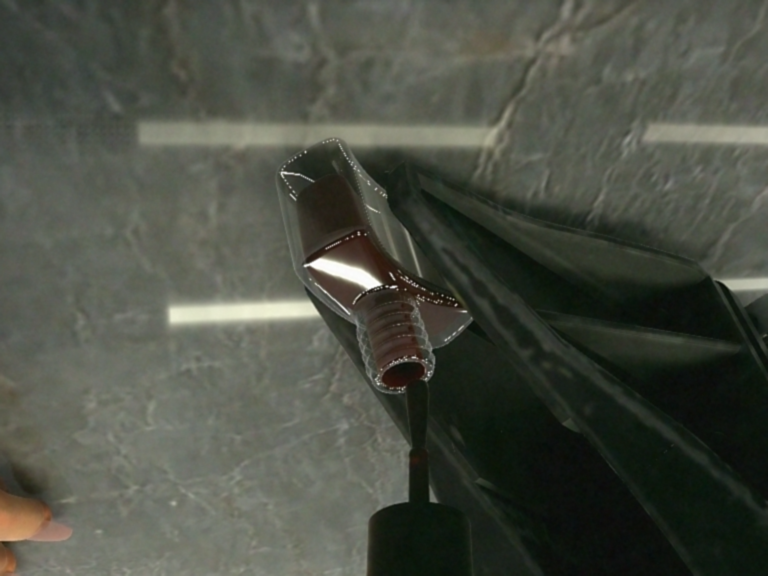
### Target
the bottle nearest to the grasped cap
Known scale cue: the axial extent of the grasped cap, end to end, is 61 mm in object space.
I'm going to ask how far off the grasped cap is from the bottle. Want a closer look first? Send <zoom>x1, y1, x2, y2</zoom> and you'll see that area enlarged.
<zoom>330, 350, 550, 570</zoom>
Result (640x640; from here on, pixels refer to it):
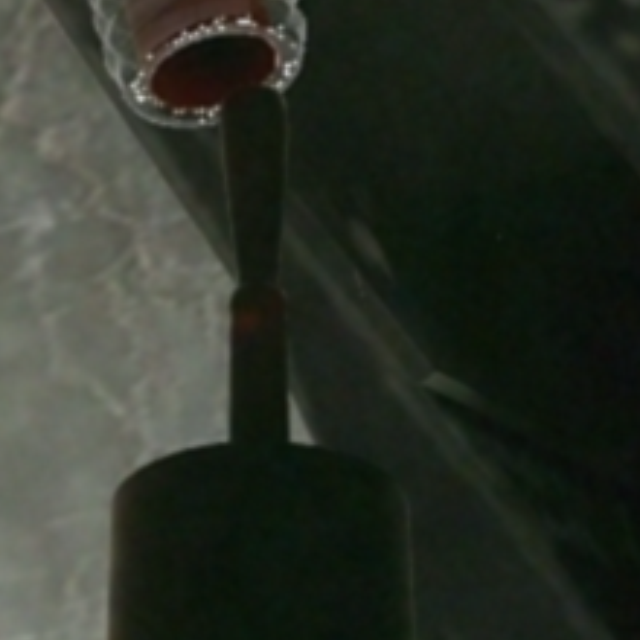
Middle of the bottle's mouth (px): (213, 72)
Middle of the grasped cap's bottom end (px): (253, 95)
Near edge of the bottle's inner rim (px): (204, 39)
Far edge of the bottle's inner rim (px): (222, 105)
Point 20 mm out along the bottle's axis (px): (294, 384)
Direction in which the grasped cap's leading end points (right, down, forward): [0.02, -0.76, 0.65]
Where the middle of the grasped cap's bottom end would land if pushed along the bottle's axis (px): (245, 64)
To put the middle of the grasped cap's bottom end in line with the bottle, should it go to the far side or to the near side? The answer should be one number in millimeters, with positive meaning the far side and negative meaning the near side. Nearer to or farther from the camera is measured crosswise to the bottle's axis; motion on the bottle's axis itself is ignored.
0
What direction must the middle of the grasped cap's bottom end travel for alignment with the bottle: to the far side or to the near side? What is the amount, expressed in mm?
0 mm
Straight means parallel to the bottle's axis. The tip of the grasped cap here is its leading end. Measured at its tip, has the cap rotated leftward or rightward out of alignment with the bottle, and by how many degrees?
Rightward, 12°
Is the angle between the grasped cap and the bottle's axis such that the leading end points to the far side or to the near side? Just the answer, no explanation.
Far side
